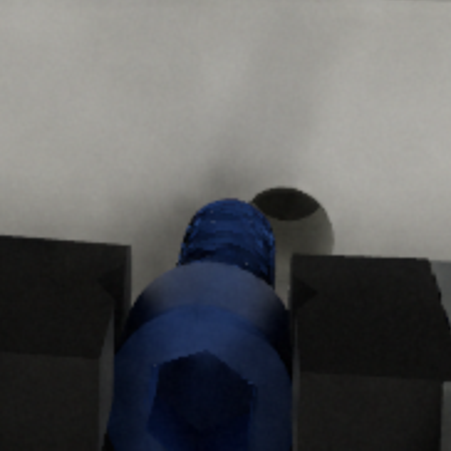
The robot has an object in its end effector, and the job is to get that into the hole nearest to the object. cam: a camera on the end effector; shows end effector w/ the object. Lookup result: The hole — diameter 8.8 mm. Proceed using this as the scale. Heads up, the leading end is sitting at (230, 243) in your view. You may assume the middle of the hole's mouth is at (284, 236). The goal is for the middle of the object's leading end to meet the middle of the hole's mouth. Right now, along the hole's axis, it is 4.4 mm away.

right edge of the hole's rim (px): (332, 243)
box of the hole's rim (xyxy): [236, 188, 331, 284]
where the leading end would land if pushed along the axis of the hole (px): (233, 222)
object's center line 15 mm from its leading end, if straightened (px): (216, 329)
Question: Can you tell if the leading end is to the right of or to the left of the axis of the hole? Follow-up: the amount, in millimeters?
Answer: 4.8 mm left
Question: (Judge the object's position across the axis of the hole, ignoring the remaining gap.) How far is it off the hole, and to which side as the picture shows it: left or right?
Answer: 4.8 mm to the left
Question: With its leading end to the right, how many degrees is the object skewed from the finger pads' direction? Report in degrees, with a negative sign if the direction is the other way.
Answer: +2.8
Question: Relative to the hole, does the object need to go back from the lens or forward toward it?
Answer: Back from the lens, 0.6 mm.
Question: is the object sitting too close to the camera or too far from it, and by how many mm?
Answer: too close to the camera, 0.6 mm
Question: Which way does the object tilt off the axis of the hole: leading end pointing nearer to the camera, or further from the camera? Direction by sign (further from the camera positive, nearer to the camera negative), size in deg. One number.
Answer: +3.7
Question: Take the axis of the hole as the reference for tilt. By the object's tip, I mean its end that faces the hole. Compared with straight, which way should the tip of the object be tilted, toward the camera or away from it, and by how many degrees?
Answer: Toward the camera, 3.7°
